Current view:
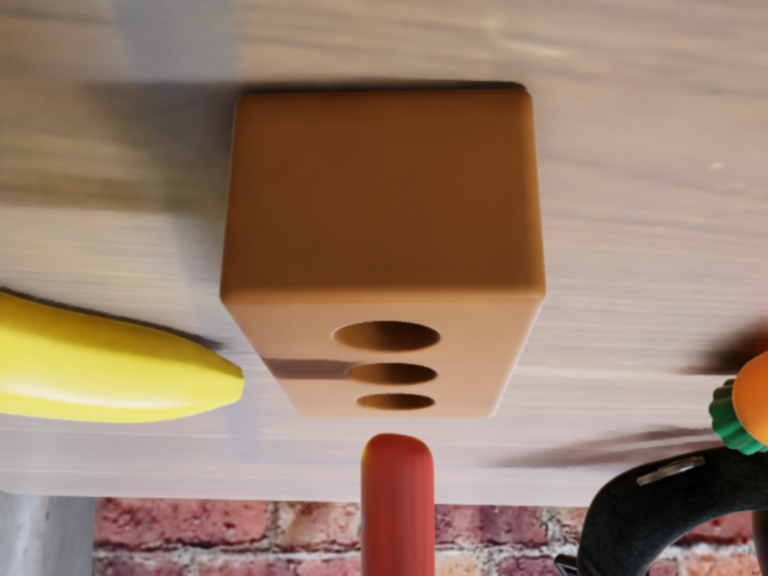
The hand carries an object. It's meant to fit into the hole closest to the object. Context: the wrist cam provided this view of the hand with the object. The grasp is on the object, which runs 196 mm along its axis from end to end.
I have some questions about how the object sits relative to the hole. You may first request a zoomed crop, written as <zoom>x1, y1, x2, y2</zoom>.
<zoom>230, 226, 580, 576</zoom>
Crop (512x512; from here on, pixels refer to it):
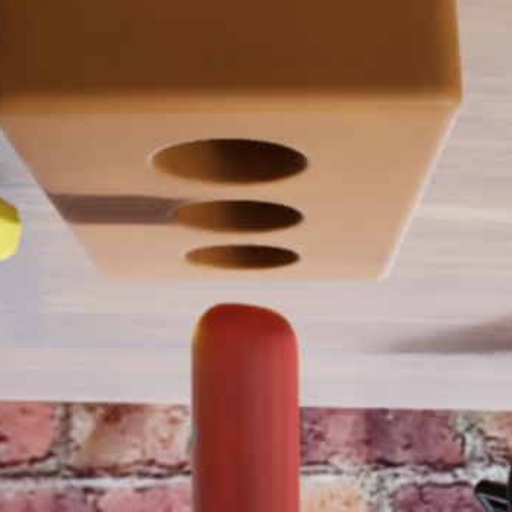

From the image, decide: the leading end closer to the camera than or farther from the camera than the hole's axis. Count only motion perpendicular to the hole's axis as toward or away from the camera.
Closer

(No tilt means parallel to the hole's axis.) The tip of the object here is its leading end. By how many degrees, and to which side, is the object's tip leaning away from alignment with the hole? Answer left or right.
4.3 degrees, right

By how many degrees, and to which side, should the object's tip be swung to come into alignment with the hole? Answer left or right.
4.3 degrees, left

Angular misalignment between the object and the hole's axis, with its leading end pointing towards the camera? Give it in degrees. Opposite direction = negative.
-5.3
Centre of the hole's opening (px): (235, 217)
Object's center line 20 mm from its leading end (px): (233, 451)
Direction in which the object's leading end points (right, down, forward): [0.08, -0.89, 0.44]
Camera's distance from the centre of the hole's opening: 17.5 cm
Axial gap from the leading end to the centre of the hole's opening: 14.2 mm
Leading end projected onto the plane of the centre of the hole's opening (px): (244, 211)
